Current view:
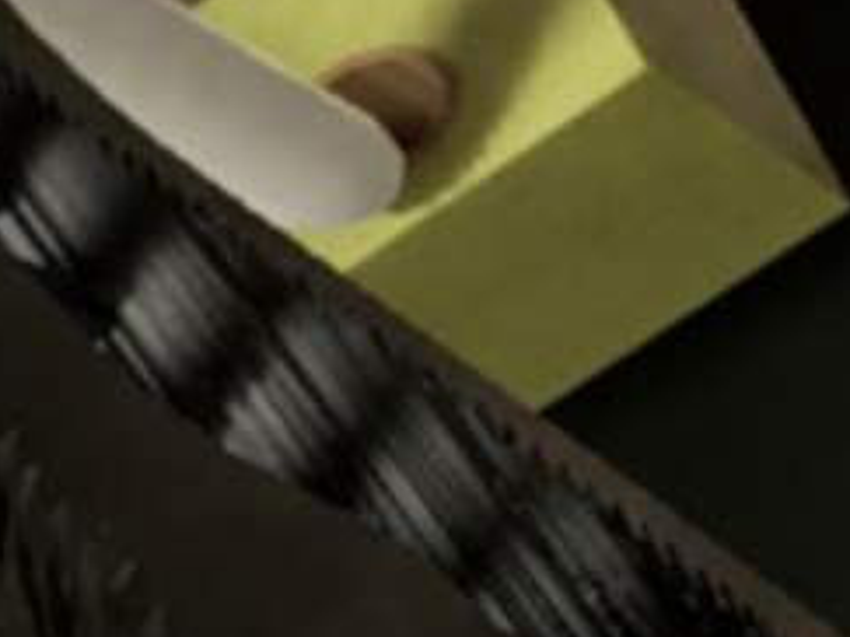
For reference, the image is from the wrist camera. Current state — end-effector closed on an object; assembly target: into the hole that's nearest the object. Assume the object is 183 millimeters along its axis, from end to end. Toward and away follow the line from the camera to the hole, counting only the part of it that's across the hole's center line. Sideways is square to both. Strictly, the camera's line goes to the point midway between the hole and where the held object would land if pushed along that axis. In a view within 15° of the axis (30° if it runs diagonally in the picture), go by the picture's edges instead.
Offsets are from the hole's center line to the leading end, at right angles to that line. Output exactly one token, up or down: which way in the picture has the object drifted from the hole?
down
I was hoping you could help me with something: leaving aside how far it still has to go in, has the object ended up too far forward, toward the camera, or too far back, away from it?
forward
